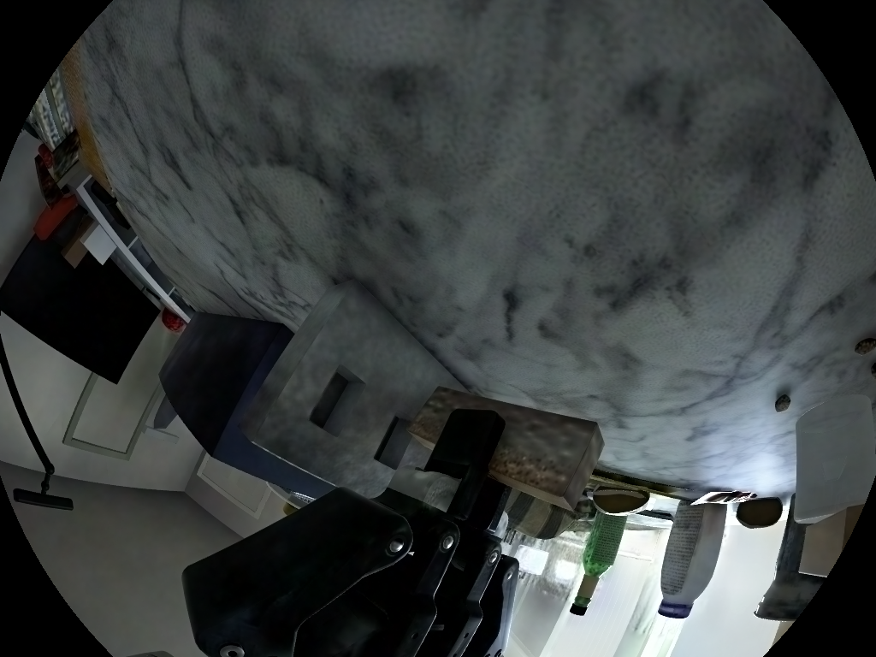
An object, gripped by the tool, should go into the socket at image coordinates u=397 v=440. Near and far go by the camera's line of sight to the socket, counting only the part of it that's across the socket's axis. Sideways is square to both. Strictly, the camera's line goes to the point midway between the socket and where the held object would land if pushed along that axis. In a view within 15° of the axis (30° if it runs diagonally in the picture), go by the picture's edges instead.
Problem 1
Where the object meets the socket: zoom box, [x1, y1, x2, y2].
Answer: [300, 210, 640, 550]
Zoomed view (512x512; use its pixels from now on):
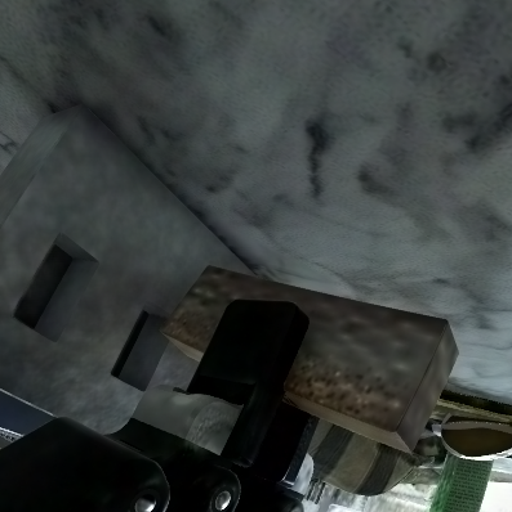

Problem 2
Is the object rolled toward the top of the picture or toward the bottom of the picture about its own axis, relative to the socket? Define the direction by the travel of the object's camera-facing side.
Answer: up

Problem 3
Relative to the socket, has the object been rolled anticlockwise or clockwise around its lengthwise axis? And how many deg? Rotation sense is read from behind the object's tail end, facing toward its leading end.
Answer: 7° clockwise

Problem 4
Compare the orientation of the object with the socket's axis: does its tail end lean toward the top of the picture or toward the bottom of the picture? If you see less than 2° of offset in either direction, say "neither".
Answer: down

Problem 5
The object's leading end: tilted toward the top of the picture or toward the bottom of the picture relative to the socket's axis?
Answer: up

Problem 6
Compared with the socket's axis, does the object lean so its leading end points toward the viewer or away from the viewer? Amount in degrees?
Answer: 6° away

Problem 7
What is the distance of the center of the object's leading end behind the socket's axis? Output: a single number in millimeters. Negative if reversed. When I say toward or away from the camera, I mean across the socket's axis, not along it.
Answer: 5.7

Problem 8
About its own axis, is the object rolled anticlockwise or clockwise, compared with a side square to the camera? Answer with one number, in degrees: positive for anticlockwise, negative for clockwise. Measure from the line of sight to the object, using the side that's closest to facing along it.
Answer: -19

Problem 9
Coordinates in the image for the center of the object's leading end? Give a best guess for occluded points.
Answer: (196, 310)

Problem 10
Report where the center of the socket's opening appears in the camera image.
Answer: (145, 346)

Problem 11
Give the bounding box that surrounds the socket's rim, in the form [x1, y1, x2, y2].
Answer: [109, 298, 178, 392]

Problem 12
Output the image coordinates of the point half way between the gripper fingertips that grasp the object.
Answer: (288, 325)

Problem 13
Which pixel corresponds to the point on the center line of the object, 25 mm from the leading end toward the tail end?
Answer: (255, 332)

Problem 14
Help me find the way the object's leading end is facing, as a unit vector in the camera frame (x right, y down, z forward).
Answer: [-0.62, -0.03, 0.78]

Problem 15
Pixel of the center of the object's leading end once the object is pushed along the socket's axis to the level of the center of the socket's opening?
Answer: (170, 304)

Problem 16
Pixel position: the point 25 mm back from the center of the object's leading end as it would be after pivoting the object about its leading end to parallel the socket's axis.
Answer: (264, 321)
